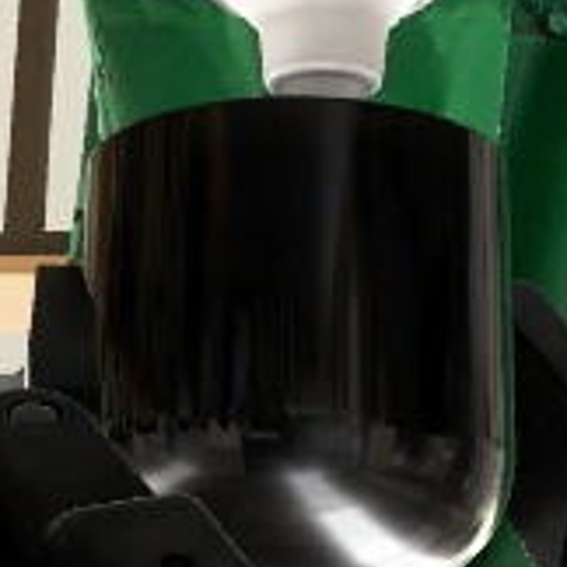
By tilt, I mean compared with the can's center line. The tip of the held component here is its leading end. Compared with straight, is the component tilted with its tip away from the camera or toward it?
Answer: It's tilted with its tip away from the camera.
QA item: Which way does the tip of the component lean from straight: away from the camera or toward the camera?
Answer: The tip leans 4.9° away from the camera.
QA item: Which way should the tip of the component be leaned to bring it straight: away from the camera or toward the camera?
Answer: The tip should be leaned 4.9° toward the camera.
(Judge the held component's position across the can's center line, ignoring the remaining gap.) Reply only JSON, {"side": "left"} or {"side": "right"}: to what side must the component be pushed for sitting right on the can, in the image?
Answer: {"side": "right"}
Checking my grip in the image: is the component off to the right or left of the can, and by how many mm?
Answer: Left, 3.8 mm
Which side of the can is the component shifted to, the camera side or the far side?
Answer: The camera side, 3.6 mm.
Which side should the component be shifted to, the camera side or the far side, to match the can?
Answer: The far side, 3.6 mm.
